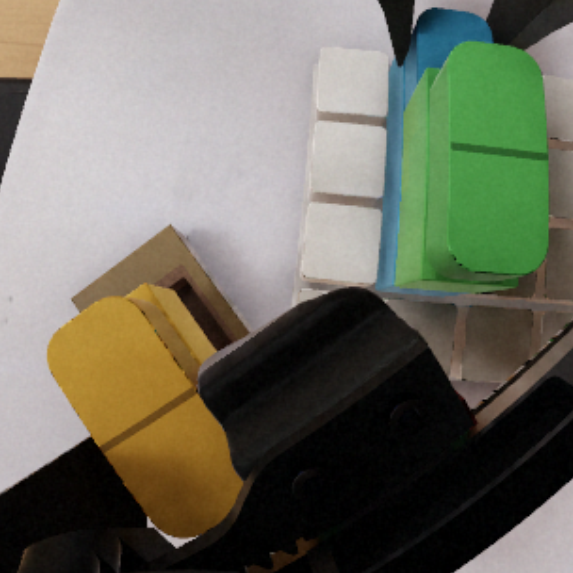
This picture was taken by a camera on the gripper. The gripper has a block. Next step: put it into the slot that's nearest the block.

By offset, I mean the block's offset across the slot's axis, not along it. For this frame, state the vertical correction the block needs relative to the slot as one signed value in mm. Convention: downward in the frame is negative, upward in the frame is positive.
+4.2 mm

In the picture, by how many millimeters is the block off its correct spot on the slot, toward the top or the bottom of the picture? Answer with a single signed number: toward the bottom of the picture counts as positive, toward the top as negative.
+4.2 mm

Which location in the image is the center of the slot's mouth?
[199, 371]

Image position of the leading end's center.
[189, 389]

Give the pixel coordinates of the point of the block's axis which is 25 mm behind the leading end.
[174, 401]

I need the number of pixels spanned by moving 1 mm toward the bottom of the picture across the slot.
2.7

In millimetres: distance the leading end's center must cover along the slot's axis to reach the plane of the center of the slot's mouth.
Unclear when looking along the axis: probably 3 to 24 mm. A side view would settle it.

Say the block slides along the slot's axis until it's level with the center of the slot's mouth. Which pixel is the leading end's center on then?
[198, 382]

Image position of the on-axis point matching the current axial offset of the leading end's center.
[190, 377]
